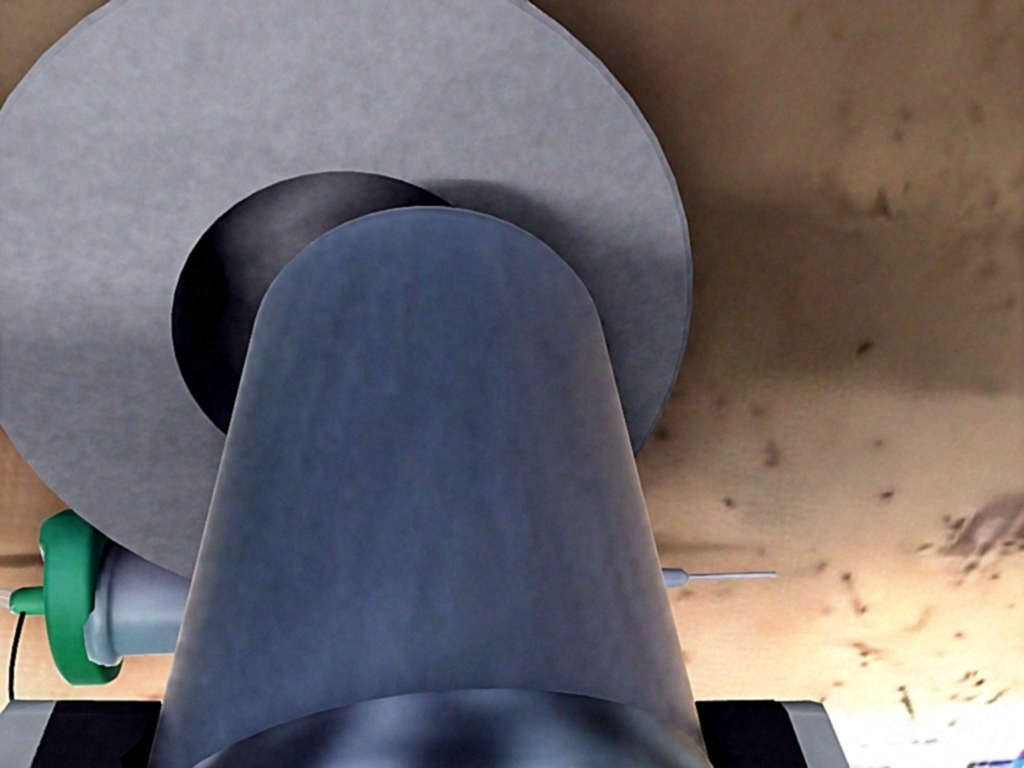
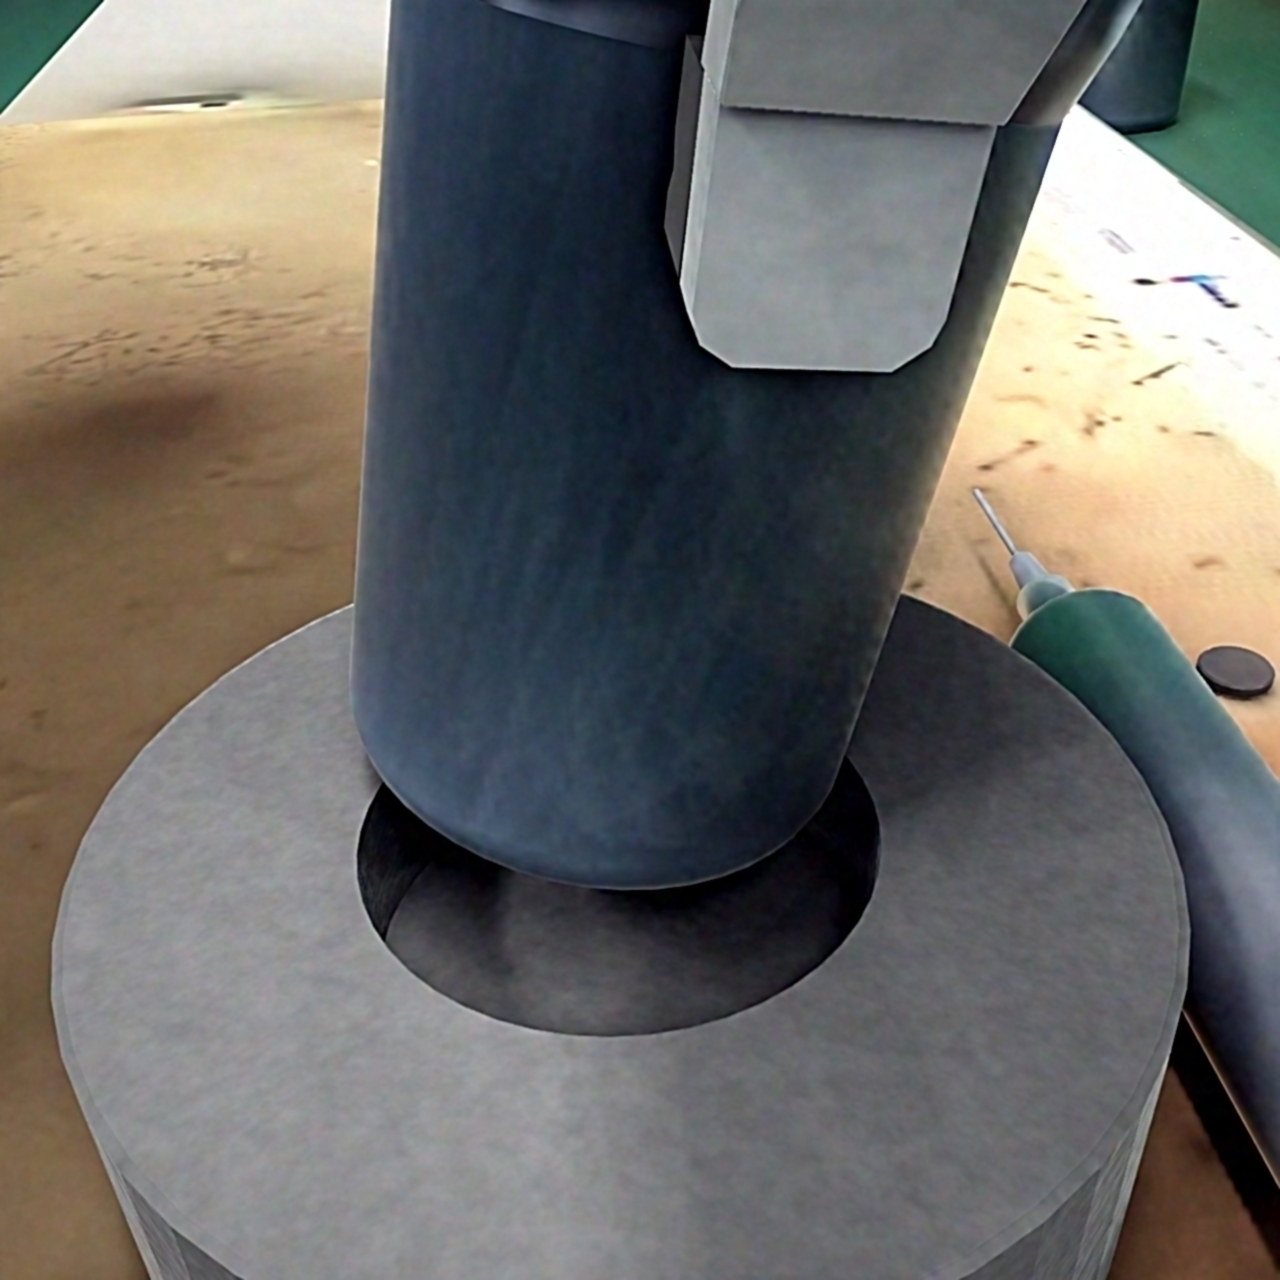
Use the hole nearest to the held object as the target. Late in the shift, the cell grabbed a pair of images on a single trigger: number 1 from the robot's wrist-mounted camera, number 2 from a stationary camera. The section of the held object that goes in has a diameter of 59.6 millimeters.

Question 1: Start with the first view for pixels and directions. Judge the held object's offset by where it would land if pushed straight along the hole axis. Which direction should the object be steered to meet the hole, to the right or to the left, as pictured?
It should be steered to the left.
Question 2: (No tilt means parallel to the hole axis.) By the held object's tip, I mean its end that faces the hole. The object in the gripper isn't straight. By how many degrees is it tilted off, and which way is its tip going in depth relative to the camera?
11°, tip toward the camera
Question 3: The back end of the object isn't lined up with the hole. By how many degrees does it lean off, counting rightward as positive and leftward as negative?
-5°
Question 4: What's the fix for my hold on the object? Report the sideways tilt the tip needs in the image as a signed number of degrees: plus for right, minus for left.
-5°
